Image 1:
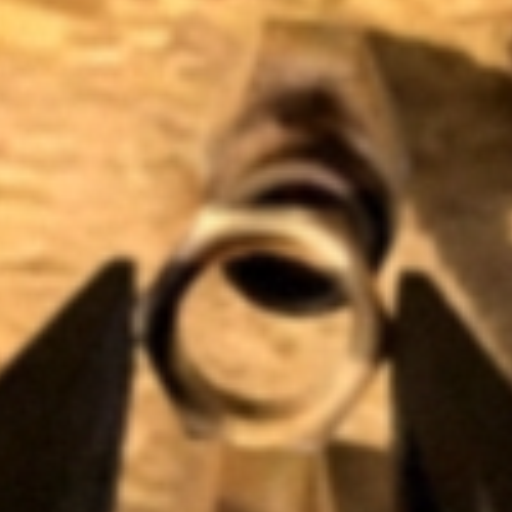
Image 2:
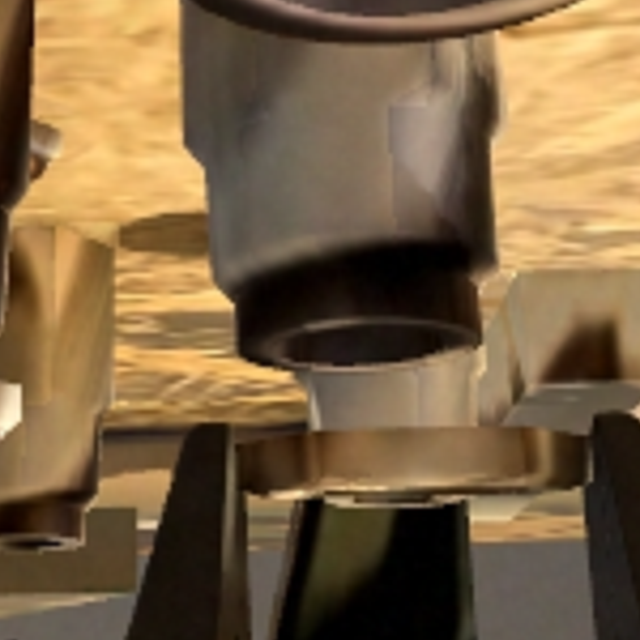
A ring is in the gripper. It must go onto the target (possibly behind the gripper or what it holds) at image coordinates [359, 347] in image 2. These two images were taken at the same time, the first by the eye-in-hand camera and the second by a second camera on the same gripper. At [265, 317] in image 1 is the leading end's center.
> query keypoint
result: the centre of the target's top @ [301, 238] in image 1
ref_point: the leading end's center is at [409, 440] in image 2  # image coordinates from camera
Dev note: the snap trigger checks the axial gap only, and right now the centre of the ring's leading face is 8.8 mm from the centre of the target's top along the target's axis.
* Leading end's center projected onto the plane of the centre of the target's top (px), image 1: [269, 272]
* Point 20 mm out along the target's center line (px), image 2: [376, 596]

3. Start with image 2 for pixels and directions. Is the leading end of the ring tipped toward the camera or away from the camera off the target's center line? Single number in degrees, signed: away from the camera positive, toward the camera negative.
-5

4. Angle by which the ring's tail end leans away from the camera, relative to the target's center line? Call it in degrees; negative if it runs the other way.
5

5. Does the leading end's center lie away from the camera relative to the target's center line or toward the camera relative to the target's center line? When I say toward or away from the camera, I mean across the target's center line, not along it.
Toward

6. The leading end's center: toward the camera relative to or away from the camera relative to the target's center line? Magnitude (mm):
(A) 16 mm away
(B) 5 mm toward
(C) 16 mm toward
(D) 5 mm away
B
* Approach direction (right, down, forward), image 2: [-0.02, -0.90, 0.44]
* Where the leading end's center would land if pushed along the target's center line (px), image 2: [401, 332]

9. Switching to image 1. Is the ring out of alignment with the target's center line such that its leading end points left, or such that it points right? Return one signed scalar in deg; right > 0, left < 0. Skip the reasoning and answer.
-1
